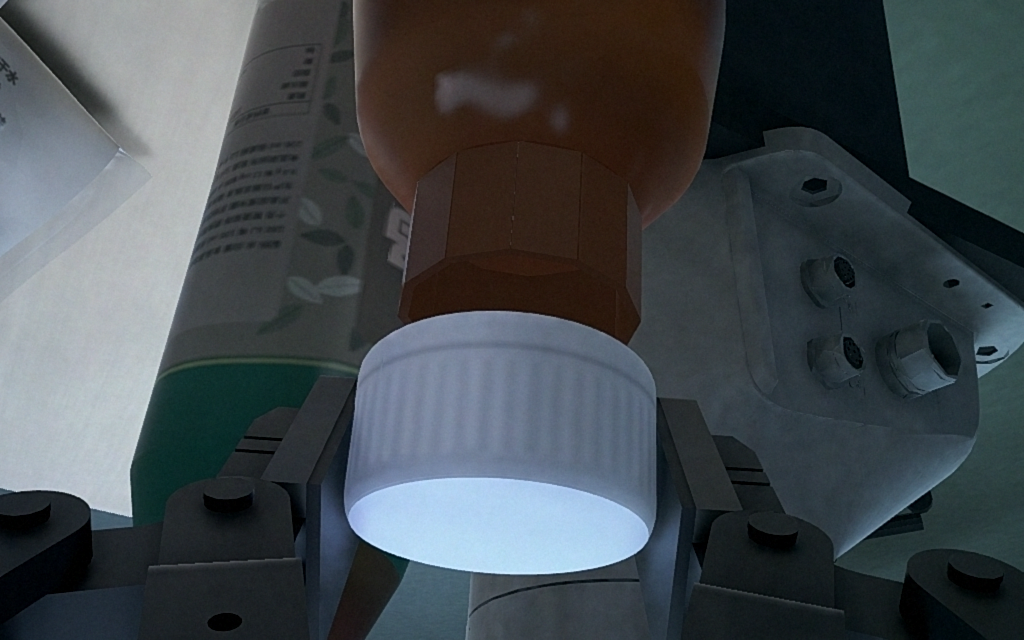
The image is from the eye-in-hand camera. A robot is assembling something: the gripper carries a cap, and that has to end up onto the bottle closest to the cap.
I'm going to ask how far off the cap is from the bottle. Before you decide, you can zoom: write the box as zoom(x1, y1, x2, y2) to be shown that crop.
zoom(280, 70, 720, 510)
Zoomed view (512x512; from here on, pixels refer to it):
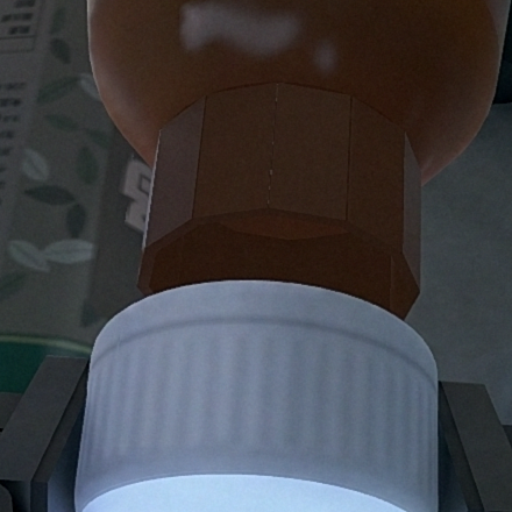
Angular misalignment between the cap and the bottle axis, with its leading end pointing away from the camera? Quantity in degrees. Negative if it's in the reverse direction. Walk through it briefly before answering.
If it were straight, the cap would be seen about 62° from end-on
It's seen about 64° from end-on
Its rear end leans 64 - 62 = 2° further from the camera, so its leading end points nearer to the camera
=> -2
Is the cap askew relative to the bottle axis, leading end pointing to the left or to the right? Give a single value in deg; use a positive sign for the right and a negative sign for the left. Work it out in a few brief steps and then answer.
Leading end at (265, 359)
10 mm back along its center line: (259, 441)
If it were straight, that would be at (259, 439)
The difference has a component of 1.0 px to the right
At about 9.15 px/mm, that's 1.0 / 9.15 = 0.1 mm
Its rear end leans asin(0.1 / 10) = 1° that way, so its leading end points to the left
=> -1
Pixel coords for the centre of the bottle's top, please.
(277, 289)
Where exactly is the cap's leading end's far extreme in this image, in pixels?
(260, 425)
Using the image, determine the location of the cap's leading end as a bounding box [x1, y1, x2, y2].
[94, 275, 435, 425]
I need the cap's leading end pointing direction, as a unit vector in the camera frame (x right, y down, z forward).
[0.05, -0.88, 0.48]
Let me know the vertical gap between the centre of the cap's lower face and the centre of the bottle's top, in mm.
9.4 mm
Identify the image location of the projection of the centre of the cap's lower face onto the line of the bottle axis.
(271, 360)
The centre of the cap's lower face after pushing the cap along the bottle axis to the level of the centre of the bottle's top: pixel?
(270, 288)
